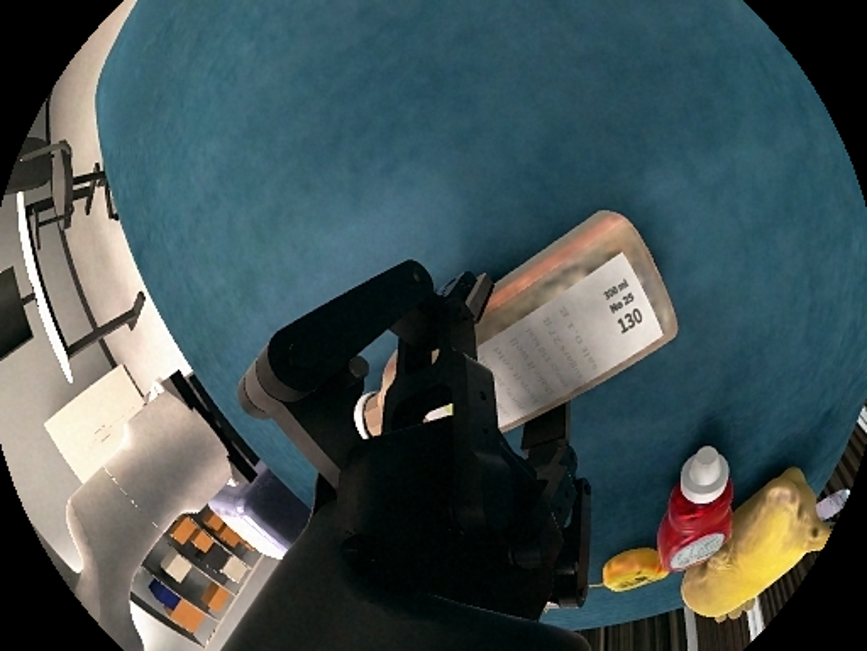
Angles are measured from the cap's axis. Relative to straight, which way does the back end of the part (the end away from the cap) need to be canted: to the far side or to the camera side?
Far side

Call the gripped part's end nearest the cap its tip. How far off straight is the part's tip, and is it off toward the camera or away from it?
4°, away from the camera

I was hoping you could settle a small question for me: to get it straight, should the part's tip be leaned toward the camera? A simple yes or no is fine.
Yes

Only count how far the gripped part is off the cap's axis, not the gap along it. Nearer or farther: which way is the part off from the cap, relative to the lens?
Nearer

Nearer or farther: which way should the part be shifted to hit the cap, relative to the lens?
Farther

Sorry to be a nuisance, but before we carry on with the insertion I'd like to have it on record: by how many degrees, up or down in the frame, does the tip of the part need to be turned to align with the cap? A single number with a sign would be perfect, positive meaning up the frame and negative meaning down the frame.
+10°

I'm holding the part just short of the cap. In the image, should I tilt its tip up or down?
Up
